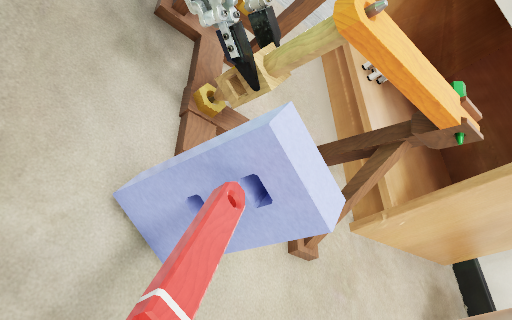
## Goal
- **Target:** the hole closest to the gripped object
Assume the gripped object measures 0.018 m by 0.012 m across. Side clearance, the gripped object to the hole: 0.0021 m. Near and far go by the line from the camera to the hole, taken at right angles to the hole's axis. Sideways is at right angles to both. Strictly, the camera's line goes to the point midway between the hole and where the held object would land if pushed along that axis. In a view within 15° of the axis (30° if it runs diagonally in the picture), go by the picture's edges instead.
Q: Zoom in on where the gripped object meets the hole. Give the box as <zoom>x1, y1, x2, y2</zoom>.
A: <zoom>130, 80, 310, 260</zoom>
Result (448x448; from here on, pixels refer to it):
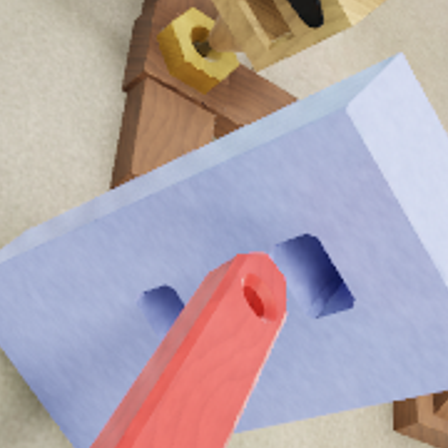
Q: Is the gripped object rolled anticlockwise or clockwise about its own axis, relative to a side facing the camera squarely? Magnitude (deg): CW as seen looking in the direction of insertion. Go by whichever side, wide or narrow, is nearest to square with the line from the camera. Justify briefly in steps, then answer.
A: Across its leading end, its midline runs from (245, 257) to (271, 292)
Square to the camera, that would run from (239, 264) to (277, 285)
So it's rolled about 26° clockwise
Final answer: 26° clockwise
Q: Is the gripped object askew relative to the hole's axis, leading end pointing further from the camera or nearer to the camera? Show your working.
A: If it were straight, the gripped object would be seen about 45° from end-on
It's seen about 31° from end-on
Its tail end leans 45 - 31 = 14° nearer to the camera, so its leading end points further from the camera
Final answer: Further
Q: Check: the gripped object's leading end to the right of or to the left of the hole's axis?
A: Left
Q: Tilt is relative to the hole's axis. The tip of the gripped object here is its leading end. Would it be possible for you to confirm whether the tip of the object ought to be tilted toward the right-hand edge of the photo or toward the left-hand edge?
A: It ought to be tilted toward the right-hand edge.
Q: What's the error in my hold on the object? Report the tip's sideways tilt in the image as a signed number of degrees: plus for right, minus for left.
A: -7°
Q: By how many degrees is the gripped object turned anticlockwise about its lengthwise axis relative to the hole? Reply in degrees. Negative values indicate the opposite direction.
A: 6
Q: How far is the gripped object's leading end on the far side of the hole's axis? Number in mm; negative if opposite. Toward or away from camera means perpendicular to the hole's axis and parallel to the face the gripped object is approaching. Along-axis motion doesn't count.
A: -1.2
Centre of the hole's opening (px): (311, 277)
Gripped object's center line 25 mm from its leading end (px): (228, 328)
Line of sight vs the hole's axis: 43°
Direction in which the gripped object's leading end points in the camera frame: [0.20, -0.37, 0.91]
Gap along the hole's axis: 12.3 mm
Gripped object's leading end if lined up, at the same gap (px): (289, 305)
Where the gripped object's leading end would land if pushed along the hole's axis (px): (282, 248)
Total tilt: 16°
